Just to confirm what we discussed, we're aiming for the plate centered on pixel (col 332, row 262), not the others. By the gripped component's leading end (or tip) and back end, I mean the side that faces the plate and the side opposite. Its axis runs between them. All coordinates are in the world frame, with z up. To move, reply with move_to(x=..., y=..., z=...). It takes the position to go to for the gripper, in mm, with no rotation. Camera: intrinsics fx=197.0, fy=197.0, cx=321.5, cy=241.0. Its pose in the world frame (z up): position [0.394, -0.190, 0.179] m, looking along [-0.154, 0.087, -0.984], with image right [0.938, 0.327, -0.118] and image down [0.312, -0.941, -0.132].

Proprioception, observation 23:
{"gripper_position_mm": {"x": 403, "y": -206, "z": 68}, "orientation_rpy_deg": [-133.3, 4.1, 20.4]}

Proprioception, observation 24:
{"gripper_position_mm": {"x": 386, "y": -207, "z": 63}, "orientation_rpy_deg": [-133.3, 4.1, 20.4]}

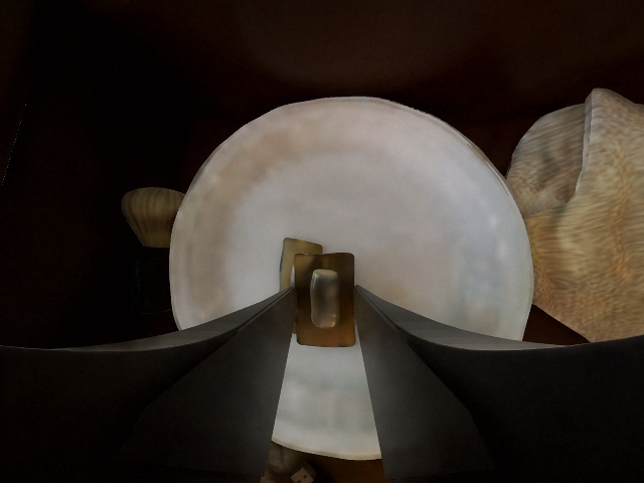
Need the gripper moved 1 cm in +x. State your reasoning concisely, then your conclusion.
Now at {"x": 386, "y": -207, "z": 63}
Move by {"x": 10, "y": 0, "z": 0}
x: 386 + 10 = 396
y: -207 + 0 = -207
z: 63 + 0 = 63
Answer: move_to(x=396, y=-207, z=63)
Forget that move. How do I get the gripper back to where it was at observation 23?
move_to(x=403, y=-206, z=68)
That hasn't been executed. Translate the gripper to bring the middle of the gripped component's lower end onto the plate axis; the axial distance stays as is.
move_to(x=382, y=-184, z=63)
